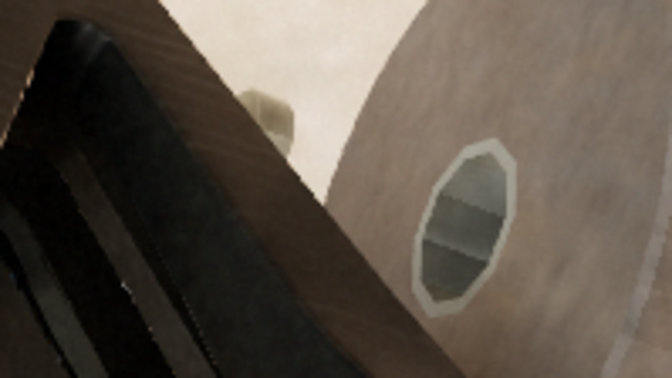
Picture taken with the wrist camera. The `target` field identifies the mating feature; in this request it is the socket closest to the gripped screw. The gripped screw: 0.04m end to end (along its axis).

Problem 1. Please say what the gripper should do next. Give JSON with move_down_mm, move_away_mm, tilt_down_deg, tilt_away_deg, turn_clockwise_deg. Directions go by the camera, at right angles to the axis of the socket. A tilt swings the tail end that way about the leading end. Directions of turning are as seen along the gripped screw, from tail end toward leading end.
{"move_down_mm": 0.3, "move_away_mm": -5.7, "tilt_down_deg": -2, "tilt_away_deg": 0, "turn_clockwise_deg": 0}
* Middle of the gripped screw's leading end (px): (272, 149)
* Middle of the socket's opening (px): (462, 227)
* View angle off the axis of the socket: 63 degrees
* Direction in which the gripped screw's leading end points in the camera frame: [0.91, 0.35, 0.25]
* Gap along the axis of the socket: 11.5 mm
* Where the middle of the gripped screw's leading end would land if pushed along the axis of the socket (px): (426, 208)
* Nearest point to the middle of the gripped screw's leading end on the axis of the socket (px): (304, 166)
